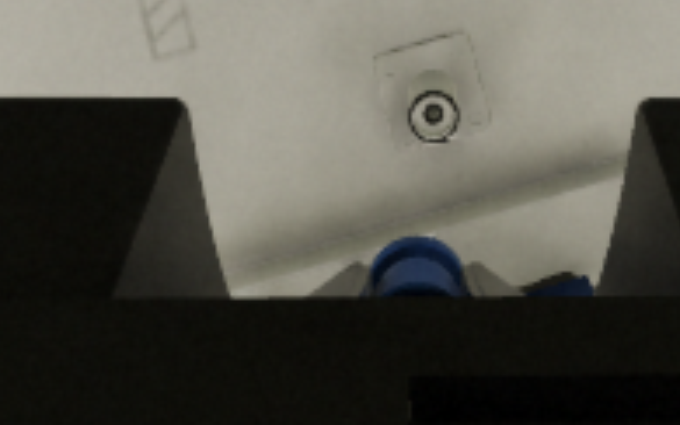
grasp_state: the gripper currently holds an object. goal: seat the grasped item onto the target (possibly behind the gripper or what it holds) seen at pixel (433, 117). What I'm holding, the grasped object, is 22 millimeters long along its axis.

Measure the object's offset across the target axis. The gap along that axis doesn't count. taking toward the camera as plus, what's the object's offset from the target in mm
-17 mm
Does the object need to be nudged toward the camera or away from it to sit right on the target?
Toward it
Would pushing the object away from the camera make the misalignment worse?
Yes
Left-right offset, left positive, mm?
3 mm
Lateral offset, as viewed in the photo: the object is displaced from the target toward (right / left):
Left
